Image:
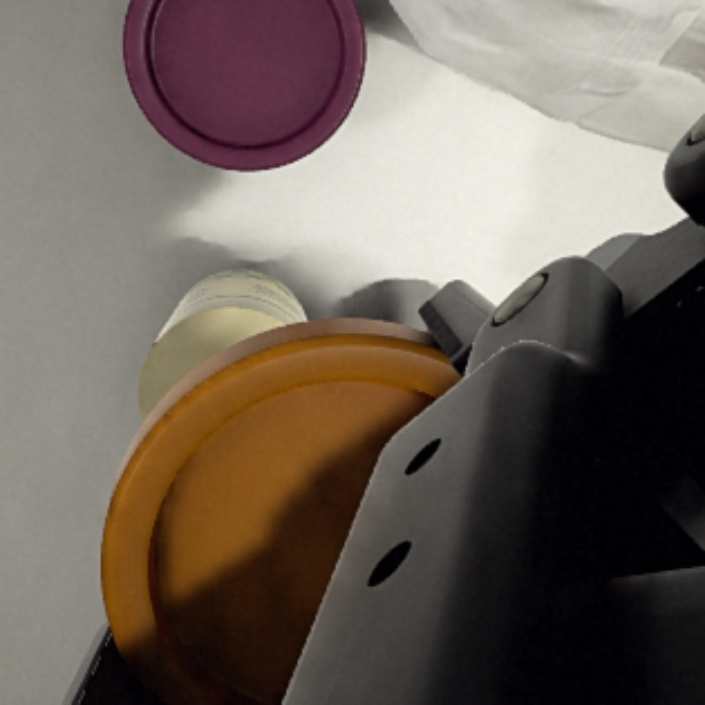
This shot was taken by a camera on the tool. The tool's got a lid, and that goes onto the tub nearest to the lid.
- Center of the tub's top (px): (231, 396)
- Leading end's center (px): (337, 536)
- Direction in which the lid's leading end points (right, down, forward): [-0.15, -0.23, 0.96]
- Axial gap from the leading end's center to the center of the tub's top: 124.2 mm
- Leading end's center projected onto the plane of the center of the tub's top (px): (310, 277)
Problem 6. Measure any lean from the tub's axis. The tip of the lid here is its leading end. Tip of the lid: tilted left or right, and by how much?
Left by 3.7°
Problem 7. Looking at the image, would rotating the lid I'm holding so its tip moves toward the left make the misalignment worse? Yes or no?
Yes
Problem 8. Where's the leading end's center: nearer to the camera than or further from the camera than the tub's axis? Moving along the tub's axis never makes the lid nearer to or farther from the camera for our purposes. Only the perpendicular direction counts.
Nearer
